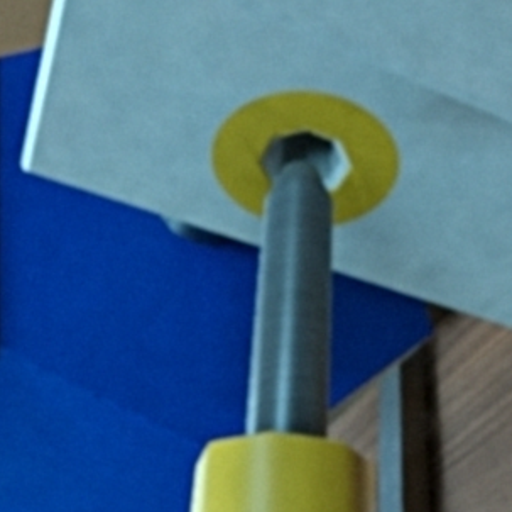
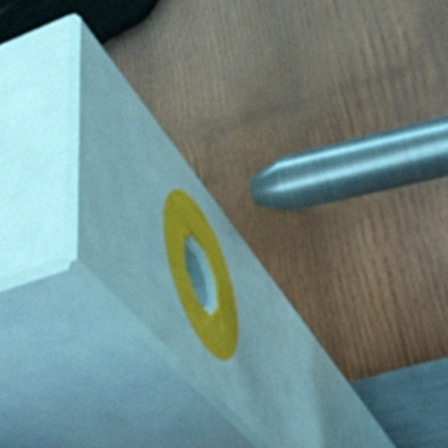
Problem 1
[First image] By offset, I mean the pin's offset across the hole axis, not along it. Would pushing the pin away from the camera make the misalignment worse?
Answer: No
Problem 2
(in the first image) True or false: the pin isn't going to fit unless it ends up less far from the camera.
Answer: False
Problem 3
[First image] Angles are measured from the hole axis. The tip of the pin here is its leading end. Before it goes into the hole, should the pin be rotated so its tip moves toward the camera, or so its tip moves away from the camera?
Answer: It should be rotated so its tip moves away from the camera.
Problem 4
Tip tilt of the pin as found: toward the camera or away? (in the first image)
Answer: As found, the tip is tilted 5° toward the camera.
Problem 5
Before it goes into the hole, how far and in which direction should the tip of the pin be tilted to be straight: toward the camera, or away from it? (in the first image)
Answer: 5° away from the camera
